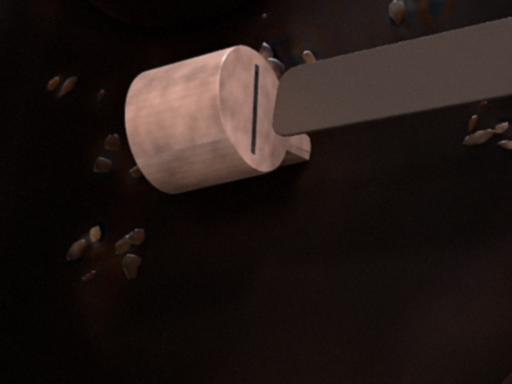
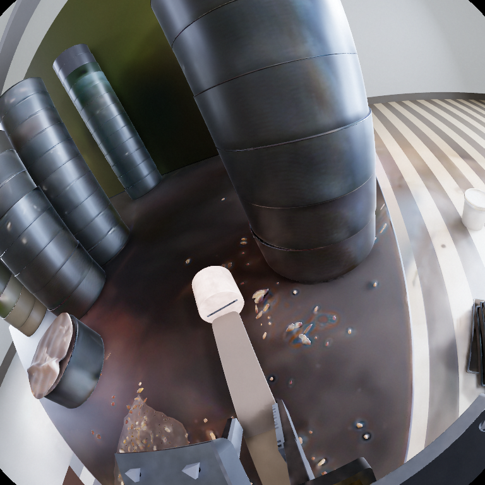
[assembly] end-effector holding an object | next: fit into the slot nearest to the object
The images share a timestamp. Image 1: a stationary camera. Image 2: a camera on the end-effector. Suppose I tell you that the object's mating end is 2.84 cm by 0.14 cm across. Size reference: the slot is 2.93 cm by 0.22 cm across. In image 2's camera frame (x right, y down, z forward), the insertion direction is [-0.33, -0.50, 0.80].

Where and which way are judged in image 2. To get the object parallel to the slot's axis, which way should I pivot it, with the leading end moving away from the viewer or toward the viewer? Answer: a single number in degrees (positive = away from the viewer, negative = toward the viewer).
0.1
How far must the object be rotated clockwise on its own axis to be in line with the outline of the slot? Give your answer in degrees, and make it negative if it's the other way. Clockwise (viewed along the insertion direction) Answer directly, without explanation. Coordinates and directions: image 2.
-6.2
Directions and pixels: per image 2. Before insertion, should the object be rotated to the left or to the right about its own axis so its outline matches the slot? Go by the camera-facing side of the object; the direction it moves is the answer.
left
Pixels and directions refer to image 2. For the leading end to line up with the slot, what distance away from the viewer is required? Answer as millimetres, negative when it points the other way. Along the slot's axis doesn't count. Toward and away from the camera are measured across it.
0.3
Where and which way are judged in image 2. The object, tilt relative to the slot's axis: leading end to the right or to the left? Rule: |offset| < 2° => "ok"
right
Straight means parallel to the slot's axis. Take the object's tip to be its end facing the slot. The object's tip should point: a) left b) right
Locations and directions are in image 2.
a
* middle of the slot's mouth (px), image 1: [255, 108]
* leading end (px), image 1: [275, 104]
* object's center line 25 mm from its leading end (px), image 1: [336, 91]
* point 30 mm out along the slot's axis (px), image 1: [328, 90]
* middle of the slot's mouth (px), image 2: [222, 308]
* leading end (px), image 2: [223, 315]
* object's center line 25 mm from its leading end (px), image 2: [230, 335]
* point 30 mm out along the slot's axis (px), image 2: [231, 331]
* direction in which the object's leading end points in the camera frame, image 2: [-0.29, -0.52, 0.81]
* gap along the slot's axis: 8.9 mm
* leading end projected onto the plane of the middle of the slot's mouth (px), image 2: [221, 308]
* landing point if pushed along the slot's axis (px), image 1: [254, 109]
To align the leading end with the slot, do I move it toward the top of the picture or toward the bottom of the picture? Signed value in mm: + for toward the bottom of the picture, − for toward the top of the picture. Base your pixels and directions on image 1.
-0.2
